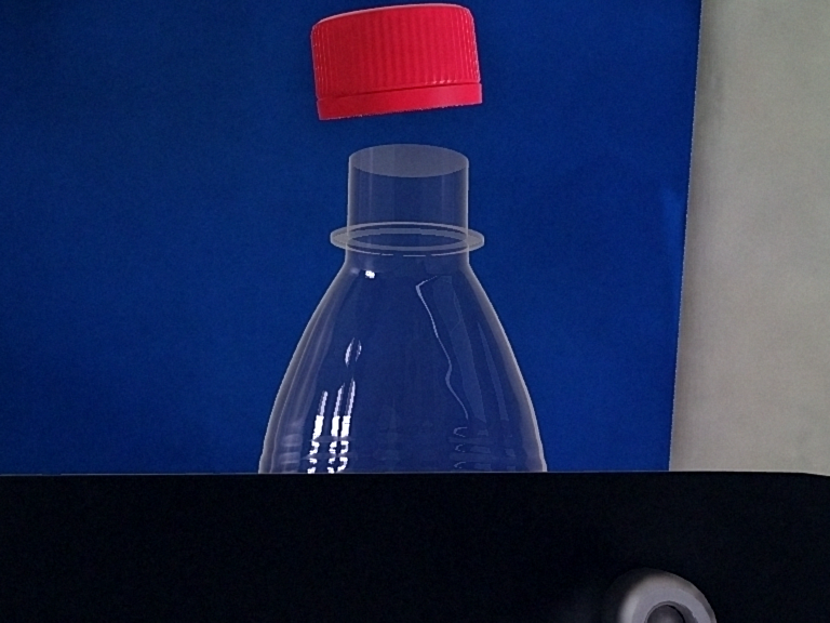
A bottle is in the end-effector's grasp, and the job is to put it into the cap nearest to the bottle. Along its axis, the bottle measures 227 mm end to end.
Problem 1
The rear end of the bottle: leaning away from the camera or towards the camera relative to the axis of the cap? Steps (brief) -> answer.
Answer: If it were straight, the bottle would be seen about 93° from end-on
It's seen about 74° from end-on
Its rear end leans 93 - 74 = 19° towards the camera, so its leading end points away from the camera
Answer: towards
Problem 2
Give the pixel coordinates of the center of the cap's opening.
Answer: (400, 111)
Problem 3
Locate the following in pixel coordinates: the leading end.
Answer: (408, 161)
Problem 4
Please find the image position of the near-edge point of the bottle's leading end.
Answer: (409, 143)
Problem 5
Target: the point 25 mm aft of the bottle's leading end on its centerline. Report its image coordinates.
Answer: (406, 279)
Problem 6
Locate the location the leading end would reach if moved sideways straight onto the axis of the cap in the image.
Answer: (406, 165)
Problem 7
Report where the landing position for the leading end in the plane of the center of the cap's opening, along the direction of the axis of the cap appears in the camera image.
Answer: (403, 111)
